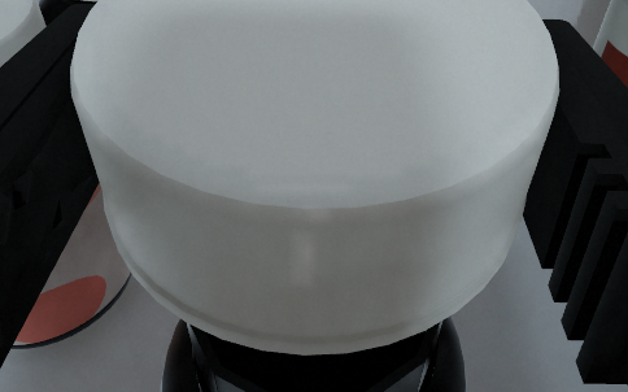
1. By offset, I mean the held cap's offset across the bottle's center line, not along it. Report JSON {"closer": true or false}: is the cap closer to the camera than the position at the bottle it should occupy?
{"closer": true}

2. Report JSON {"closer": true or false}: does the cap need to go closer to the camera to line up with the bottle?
{"closer": false}

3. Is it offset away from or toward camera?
Toward
